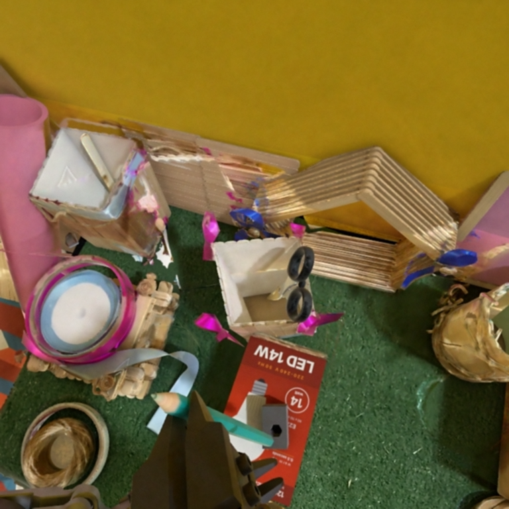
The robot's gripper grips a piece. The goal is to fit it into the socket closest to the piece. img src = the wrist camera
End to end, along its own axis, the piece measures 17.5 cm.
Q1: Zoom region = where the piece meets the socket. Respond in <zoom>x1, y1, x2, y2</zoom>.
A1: <zoom>230, 400, 330, 500</zoom>
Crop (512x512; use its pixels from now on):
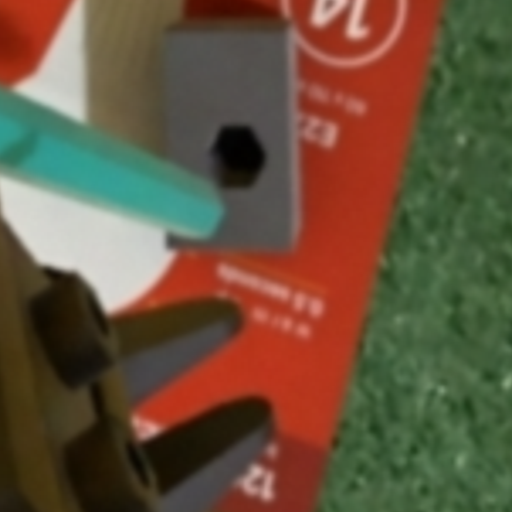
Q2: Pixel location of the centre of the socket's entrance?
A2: (234, 157)
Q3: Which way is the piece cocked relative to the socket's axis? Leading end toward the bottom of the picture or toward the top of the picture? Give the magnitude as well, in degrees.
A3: 11.8° down
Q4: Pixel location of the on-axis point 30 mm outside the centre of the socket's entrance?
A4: (218, 184)
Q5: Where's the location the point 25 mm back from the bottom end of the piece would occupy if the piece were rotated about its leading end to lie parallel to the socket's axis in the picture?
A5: (178, 239)
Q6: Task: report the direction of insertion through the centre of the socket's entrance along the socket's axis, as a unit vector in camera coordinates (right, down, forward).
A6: [0.12, 0.30, 0.95]
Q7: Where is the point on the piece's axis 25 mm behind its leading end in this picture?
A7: (154, 192)
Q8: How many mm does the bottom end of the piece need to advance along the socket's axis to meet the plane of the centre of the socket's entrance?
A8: Hard to tell when looking along the axis: about 22 to 56 mm. A look from the side would help.
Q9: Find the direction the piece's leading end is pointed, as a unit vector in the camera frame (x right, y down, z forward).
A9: [0.24, 0.48, 0.84]
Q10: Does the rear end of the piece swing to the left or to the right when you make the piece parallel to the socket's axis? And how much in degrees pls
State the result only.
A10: 7.1° right
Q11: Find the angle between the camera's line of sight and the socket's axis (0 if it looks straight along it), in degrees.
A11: 7.8
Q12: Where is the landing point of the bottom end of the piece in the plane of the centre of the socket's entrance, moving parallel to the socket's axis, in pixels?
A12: (216, 178)
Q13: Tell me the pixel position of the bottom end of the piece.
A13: (197, 209)
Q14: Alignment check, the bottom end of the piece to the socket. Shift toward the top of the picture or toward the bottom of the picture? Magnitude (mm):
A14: 2.9 mm up
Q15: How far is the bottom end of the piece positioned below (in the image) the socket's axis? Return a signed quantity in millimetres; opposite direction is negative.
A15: 2.9
